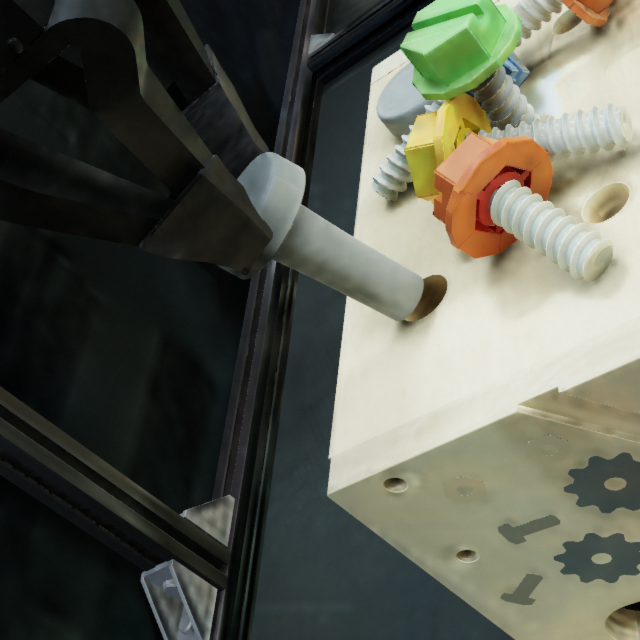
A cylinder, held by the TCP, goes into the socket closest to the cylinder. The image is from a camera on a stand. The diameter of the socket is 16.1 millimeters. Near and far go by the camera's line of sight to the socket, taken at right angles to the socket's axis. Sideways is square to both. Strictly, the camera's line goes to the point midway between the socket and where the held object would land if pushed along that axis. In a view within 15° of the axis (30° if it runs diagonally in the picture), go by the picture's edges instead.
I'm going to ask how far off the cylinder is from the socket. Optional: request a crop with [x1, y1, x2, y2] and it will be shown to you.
[260, 100, 510, 350]
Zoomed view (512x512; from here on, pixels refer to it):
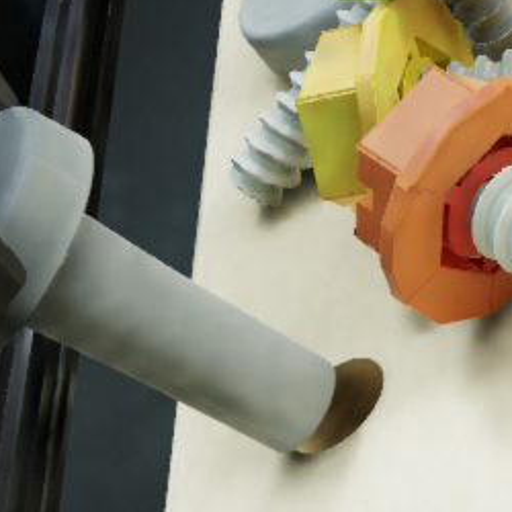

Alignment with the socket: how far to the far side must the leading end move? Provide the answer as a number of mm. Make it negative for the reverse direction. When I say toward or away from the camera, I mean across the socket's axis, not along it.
2.1

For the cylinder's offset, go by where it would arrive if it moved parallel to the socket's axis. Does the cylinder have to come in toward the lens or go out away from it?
out
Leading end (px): [304, 407]
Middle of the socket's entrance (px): [334, 404]
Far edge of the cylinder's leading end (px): [288, 389]
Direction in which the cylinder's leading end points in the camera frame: [0.82, 0.43, 0.38]
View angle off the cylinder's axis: 64°
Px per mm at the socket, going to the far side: 3.9
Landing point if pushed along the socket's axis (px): [324, 427]
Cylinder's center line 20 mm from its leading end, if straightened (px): [211, 314]
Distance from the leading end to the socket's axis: 3.8 mm
